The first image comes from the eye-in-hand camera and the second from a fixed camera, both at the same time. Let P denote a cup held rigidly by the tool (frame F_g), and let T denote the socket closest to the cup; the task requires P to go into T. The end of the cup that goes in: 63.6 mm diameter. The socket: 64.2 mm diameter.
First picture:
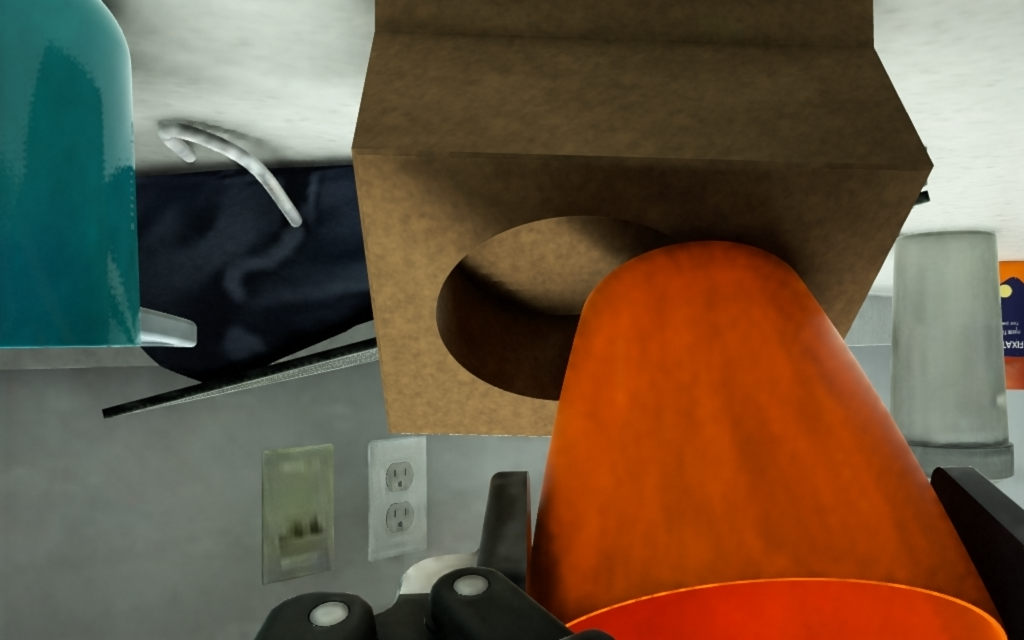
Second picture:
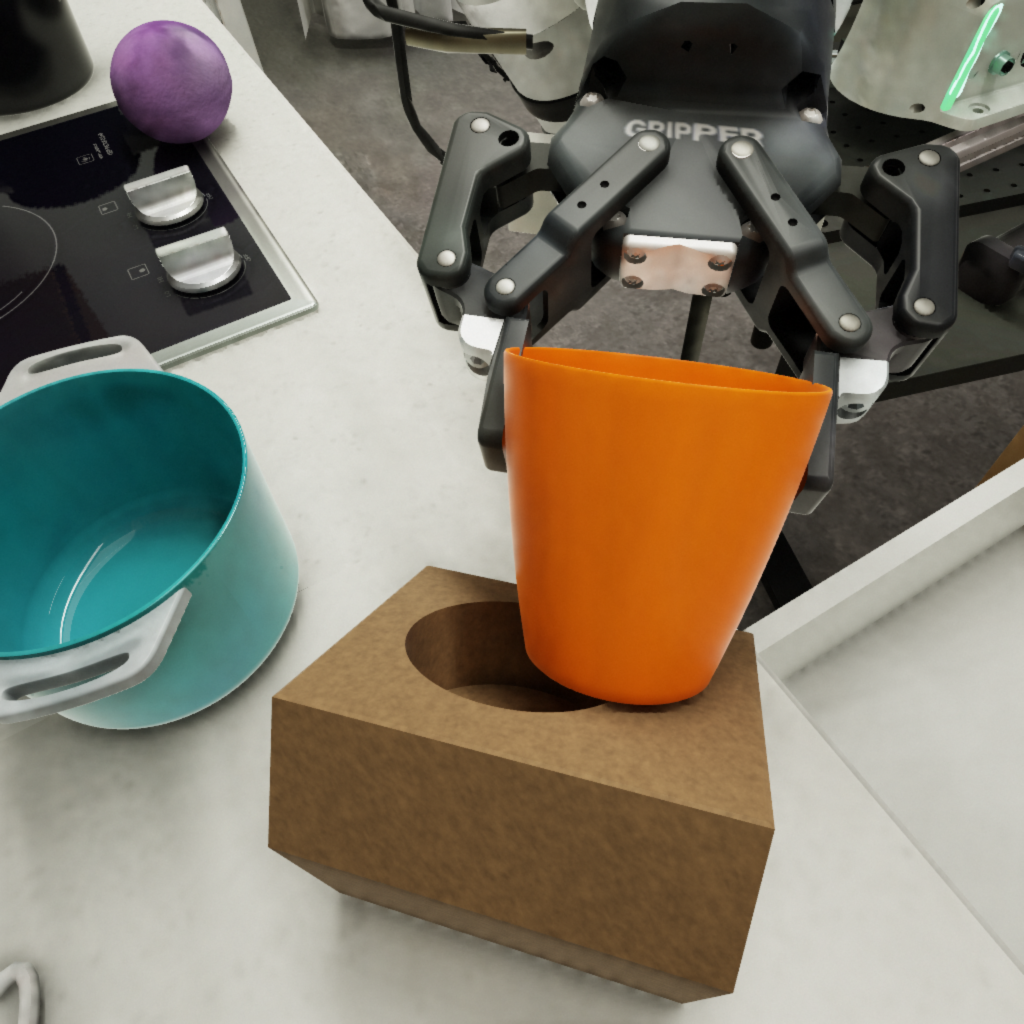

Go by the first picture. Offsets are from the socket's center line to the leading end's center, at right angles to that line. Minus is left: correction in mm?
-26.1 mm

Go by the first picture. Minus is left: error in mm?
26.1 mm

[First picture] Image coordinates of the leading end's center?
[691, 318]

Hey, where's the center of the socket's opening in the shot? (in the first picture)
[575, 319]

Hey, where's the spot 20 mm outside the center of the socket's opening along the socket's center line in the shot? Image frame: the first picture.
[579, 390]

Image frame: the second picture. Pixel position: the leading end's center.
[616, 657]

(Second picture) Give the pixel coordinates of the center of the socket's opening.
[521, 648]

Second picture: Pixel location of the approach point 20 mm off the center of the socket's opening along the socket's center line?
[530, 582]

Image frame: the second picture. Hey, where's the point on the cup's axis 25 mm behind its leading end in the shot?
[630, 572]

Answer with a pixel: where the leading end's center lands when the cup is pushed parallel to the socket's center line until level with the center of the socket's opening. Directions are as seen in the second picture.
[615, 664]

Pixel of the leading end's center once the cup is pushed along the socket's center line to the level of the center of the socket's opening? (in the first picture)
[690, 312]
